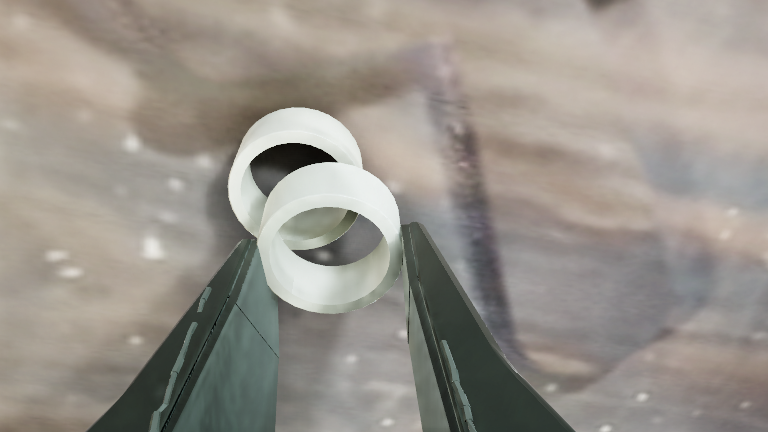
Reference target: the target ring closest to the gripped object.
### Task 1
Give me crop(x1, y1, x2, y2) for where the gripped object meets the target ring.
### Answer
crop(200, 52, 580, 432)
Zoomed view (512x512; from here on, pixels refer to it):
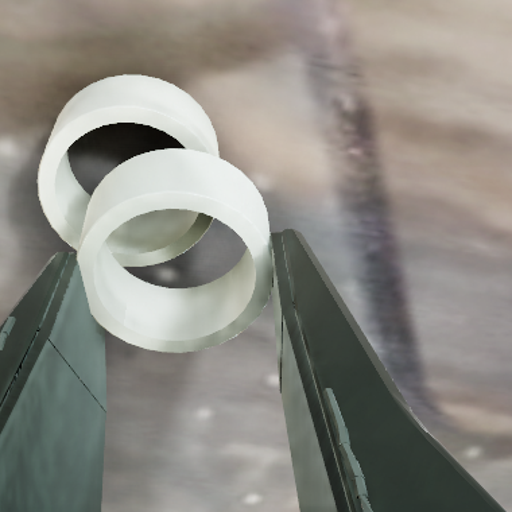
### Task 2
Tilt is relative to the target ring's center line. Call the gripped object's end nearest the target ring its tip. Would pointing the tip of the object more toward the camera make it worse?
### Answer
Yes
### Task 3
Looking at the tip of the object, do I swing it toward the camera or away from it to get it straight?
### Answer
Away
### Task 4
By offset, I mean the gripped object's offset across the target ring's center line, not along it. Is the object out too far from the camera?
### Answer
Yes
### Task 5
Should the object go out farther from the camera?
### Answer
No
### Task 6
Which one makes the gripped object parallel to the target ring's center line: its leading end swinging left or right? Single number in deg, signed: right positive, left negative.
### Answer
-0.2
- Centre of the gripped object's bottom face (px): (177, 229)
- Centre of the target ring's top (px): (129, 191)
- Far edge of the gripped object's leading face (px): (169, 301)
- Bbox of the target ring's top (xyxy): [36, 105, 220, 268]
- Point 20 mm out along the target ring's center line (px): (114, 286)
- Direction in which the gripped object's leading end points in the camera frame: [-0.04, -0.53, 0.85]
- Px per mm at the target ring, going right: 8.7
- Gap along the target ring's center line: 2.6 mm
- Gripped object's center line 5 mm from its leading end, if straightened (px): (176, 251)
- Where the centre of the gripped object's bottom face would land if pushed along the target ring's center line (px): (178, 218)
